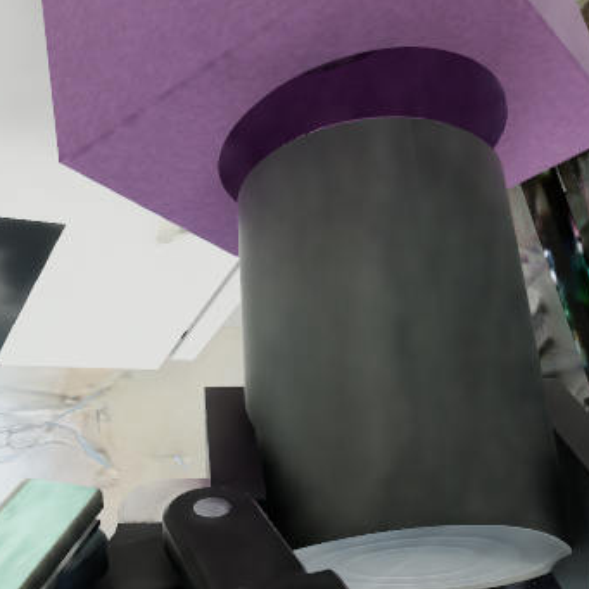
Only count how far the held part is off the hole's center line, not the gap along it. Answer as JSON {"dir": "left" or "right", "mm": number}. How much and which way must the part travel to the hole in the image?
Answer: {"dir": "right", "mm": 1}

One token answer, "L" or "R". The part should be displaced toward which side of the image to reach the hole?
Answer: R

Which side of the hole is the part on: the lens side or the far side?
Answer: the far side

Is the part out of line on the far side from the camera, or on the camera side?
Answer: On the far side from the camera, 6 mm.

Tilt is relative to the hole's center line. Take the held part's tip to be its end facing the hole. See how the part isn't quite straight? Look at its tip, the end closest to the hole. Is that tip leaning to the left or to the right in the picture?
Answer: Right

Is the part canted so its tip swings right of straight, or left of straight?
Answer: Right

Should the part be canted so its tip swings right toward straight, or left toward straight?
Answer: Left
